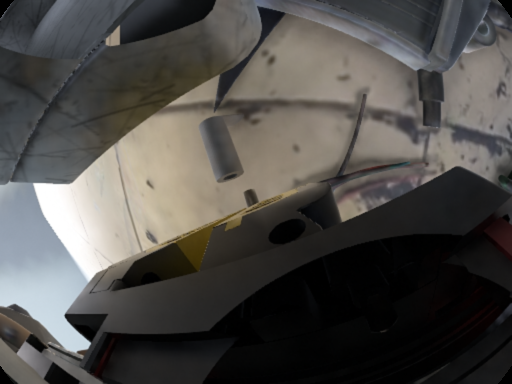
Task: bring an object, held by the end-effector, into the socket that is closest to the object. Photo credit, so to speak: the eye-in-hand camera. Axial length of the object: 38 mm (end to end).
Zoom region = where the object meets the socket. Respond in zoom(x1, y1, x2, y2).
zoom(190, 130, 290, 230)
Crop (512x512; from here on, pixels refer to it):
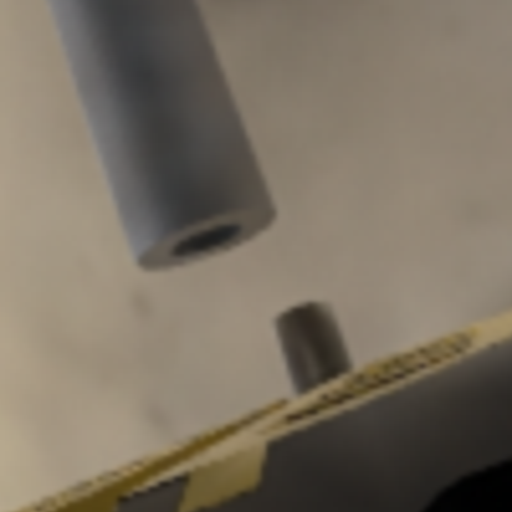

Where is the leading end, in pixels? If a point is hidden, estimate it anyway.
(302, 315)

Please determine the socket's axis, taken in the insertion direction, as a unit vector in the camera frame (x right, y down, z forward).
[-0.36, -0.92, 0.14]

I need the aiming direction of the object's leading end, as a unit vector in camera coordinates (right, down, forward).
[-0.31, -0.90, 0.30]

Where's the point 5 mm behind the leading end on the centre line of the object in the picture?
(317, 360)

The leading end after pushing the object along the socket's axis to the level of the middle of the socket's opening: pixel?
(265, 218)

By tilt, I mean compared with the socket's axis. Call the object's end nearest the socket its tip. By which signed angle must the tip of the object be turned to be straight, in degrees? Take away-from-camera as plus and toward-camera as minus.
-9.2°

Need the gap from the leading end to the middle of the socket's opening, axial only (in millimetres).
11

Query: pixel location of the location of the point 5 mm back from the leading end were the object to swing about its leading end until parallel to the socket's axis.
(319, 360)

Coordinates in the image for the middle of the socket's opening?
(206, 240)
